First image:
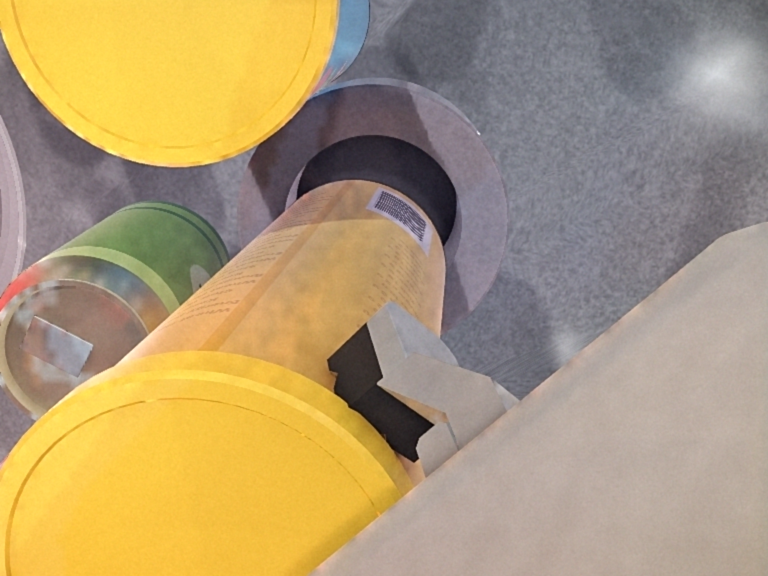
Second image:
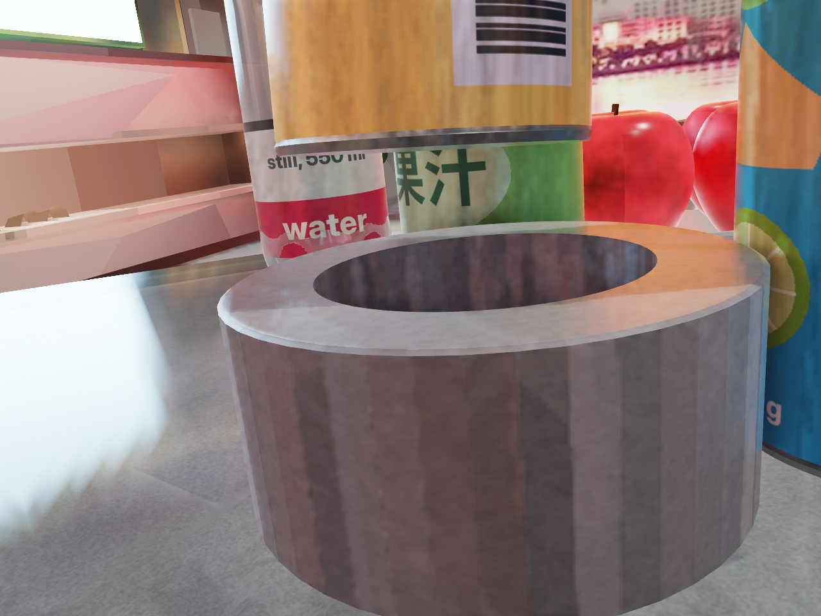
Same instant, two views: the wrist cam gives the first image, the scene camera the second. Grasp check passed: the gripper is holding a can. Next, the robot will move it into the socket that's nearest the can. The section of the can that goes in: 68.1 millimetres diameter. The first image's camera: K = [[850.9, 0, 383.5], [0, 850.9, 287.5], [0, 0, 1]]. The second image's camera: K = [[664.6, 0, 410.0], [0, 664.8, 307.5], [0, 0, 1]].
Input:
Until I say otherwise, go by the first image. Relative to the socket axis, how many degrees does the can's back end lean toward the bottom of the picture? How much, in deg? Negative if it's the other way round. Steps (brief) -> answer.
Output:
Leading end at (356, 267)
50 mm back along its center line: (337, 305)
If it were straight, that would be at (347, 308)
The difference has a component of 3.2 px toward the top of the picture
At about 2.93 px/mm, that's 3.2 / 2.93 = 1.1 mm
Its back end leans asin(1.1 / 50) = 1° that way, so its leading end points toward the bottom of the picture
Answer: -1

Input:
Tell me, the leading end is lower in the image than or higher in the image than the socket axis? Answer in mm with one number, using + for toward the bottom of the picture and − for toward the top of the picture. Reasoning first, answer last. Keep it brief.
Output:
Leading end at (356, 267), socket at (372, 224)
Gap along the axis ≈ 24.7 mm
Pushed straight in, it lands at (360, 251)
Its miss has a component of 26.6 px toward the bottom of the picture
Scale that way ≈ 2.39 px/mm
Offset = 26.6 / 2.39 = 11.1 mm
Answer: 11.1

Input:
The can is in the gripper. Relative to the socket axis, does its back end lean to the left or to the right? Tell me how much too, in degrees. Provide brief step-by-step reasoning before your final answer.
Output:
Leading end at (356, 267)
50 mm back along its center line: (337, 305)
If it were straight, that would be at (347, 308)
The difference has a component of 10.1 px to the left
At about 3.08 px/mm, that's 10.1 / 3.08 = 3.3 mm
Its back end leans asin(3.3 / 50) = 4° that way, so its leading end points to the right
Answer: 4° left

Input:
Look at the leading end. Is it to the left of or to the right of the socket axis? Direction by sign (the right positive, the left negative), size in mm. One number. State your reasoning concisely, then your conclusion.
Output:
Leading end at (356, 267), socket at (372, 224)
Gap along the axis ≈ 24.7 mm
Pushed straight in, it lands at (360, 251)
Its miss has a component of 13.0 px to the left
Scale that way ≈ 2.46 px/mm
Offset = 13.0 / 2.46 = 5.3 mm
Answer: -5.3
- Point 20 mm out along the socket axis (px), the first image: (370, 236)
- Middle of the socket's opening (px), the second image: (479, 264)
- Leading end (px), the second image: (432, 148)
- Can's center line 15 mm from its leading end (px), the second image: (429, 77)
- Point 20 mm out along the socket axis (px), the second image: (473, 170)
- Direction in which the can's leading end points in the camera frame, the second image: [0.05, 0.97, 0.22]
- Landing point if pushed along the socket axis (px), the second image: (441, 258)
